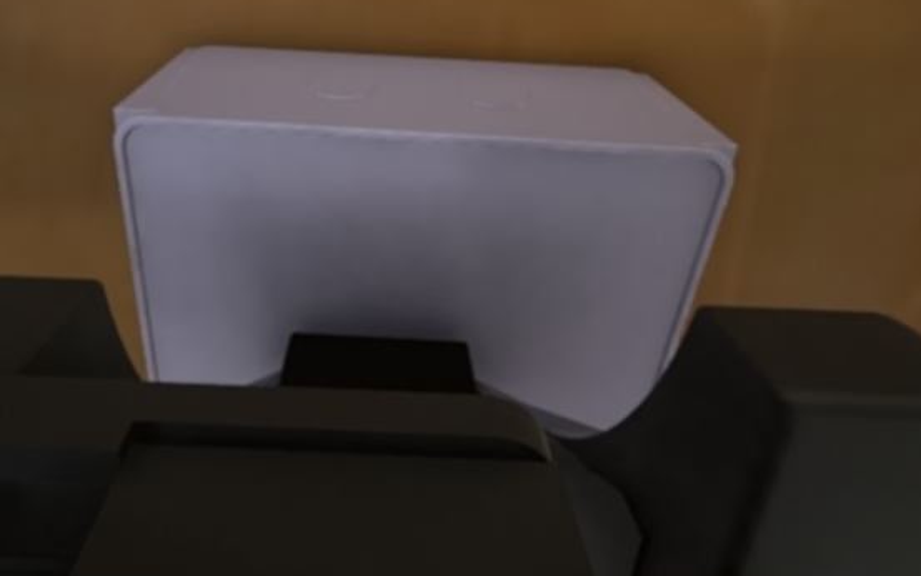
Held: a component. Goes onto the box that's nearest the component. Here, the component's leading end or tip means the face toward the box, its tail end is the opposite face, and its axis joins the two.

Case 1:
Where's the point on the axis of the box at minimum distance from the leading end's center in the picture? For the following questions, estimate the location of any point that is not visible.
[402, 356]
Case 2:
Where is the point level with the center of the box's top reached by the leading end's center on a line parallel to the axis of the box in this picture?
[377, 360]
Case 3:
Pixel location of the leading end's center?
[377, 371]
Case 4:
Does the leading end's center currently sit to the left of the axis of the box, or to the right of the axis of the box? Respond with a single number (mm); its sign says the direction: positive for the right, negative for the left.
-7.2
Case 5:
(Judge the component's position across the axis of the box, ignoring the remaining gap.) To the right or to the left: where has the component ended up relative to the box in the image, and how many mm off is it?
To the left, 7.2 mm
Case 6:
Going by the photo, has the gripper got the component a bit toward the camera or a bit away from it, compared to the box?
A bit away from the camera, 6.0 mm.
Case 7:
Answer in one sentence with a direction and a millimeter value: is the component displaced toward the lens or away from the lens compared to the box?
It is displaced 6.0 mm away from the lens.
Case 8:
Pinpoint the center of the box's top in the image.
[402, 346]
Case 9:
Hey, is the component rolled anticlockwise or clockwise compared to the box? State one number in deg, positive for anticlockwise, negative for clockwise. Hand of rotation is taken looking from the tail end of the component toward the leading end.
1
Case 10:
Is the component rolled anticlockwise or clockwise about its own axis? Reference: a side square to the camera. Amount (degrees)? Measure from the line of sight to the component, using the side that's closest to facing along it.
clockwise, 1°
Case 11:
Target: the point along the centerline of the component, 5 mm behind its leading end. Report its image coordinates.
[377, 386]
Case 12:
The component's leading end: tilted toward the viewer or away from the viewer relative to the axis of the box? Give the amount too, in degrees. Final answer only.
away, 7°
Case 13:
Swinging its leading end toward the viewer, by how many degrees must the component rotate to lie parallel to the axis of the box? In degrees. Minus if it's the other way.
7
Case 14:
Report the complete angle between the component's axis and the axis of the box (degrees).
7°
